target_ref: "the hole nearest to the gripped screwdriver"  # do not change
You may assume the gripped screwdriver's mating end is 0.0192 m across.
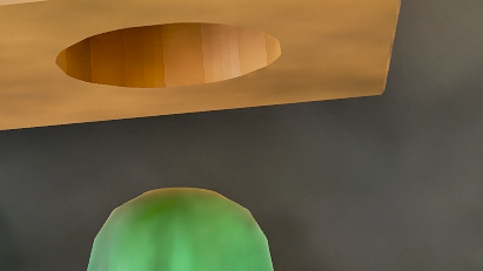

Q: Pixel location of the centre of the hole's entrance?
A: [169, 58]
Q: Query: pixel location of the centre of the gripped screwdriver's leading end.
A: [181, 192]
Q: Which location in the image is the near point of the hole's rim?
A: [166, 23]
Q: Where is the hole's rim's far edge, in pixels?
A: [171, 87]
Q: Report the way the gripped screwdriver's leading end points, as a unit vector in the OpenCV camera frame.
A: [0.00, -0.93, 0.37]
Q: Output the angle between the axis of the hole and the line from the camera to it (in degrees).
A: 74°
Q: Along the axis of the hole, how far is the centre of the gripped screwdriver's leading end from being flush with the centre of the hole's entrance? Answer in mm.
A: 13.7 mm
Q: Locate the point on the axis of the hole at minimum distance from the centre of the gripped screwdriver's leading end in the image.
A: [177, 187]
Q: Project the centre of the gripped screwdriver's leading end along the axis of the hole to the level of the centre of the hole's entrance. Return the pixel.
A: [173, 67]
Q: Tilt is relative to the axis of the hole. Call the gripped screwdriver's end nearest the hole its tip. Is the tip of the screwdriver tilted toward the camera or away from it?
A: away
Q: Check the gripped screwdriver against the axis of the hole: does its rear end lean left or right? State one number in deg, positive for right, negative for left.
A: -4
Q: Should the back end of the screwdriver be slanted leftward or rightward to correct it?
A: It should be slanted rightward.
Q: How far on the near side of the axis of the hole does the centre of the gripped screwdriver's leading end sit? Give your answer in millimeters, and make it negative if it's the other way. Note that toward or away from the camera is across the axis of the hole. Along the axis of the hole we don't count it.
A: -3.7
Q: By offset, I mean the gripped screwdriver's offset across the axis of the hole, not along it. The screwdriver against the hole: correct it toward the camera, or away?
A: toward the camera
